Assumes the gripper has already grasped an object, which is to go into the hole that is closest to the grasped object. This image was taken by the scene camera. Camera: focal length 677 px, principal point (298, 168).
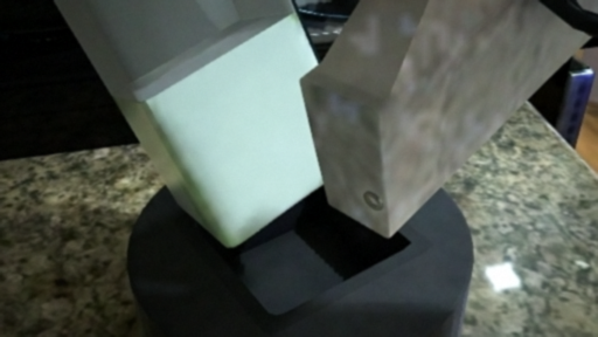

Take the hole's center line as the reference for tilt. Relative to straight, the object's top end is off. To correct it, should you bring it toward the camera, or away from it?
toward
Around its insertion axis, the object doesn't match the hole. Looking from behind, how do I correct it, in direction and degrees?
Counter-clockwise by 2°
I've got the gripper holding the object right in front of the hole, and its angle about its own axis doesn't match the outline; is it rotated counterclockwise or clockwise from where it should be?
It's rotated 2° clockwise from where it should be.
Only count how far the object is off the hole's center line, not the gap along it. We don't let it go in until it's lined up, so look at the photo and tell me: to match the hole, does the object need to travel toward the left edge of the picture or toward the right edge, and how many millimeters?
Toward the right edge, 16.1 mm
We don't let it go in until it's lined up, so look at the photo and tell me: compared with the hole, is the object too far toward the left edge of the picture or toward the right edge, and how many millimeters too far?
Toward the left edge, 16.1 mm
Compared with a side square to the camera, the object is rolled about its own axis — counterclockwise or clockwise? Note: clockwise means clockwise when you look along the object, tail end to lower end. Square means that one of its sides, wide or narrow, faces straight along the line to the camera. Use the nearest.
counterclockwise
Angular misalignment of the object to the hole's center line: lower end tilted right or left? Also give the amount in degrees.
22° right
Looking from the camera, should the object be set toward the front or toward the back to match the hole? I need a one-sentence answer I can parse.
It should be set toward the front.
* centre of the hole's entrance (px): (299, 232)
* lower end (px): (265, 183)
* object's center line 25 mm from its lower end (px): (242, 141)
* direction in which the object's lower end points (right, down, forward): [0.40, 0.80, 0.44]
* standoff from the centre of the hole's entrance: 21.6 mm
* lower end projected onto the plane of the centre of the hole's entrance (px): (266, 217)
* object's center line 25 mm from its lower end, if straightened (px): (262, 141)
